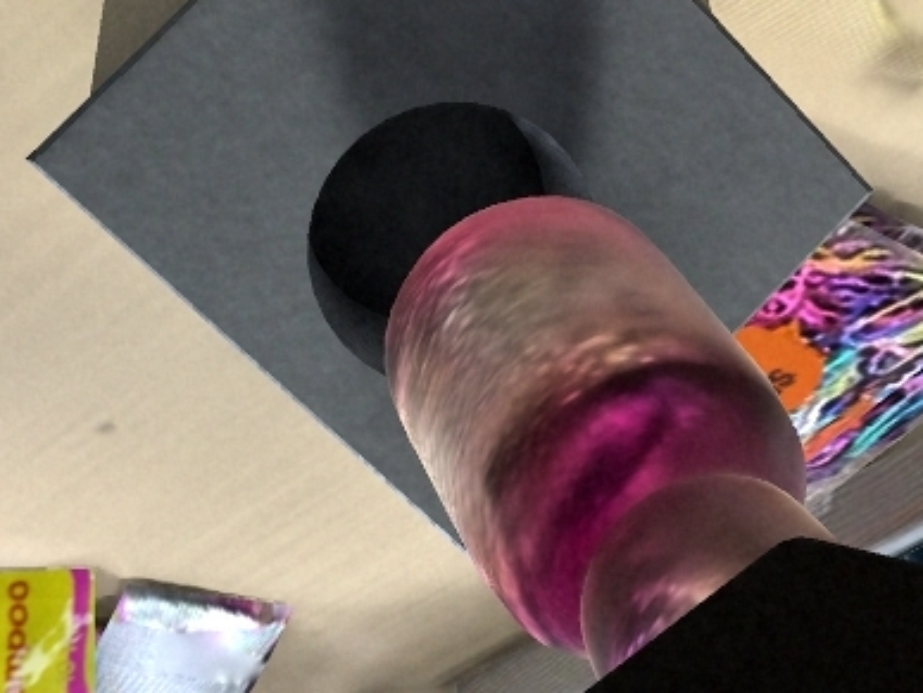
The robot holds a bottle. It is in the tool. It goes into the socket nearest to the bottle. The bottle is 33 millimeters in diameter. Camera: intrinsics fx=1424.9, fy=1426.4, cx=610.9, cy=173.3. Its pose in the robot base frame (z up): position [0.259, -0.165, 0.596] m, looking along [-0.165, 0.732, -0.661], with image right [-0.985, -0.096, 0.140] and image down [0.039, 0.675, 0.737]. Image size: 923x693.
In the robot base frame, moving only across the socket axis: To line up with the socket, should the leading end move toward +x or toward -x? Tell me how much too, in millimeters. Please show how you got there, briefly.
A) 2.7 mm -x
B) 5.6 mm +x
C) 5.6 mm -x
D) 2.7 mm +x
Move to the right ≈ -5.7 mm, along [-1.00, 0.05, -0.03]
Move toward the bottom of the picture ≈ -6.2 mm, along [0.02, 0.76, 0.65]
x: -5.7 × -1.0 + -6.2 × 0.02 = 5.6 mm
So: B

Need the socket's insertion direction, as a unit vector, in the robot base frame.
[0.05, 0.65, -0.76]

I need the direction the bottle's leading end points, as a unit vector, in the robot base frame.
[0.17, 0.46, -0.87]

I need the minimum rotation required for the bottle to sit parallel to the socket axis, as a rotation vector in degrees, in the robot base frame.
[12, 5, 5]

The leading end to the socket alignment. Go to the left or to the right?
left

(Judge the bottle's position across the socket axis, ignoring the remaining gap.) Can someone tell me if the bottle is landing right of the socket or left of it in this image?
It's landing right of it.

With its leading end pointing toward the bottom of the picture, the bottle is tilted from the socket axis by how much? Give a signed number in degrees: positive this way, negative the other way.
-12

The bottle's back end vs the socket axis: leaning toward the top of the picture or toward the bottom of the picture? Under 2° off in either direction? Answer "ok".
down

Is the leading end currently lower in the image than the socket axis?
yes

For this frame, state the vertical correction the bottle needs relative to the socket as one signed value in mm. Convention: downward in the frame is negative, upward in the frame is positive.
+6.2 mm

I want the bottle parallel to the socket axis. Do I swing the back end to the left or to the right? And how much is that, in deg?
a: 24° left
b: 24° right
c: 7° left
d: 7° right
c

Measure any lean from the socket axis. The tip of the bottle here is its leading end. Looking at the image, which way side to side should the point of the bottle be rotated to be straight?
Right

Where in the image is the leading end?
x=523, y=322

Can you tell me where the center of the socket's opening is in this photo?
x=456, y=247

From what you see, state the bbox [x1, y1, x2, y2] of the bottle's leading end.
[387, 192, 652, 446]

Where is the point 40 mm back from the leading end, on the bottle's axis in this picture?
x=652, y=514

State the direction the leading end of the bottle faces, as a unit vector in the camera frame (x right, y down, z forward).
[-0.33, -0.32, 0.89]

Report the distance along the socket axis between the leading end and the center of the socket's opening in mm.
Unclear from nearly end-on: probably 4 to 22 mm. A look from the side would settle it.

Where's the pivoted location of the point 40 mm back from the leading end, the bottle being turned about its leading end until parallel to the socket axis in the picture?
x=600, y=426

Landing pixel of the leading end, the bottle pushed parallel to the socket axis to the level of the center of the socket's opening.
x=504, y=296

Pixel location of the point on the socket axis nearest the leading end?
x=471, y=270
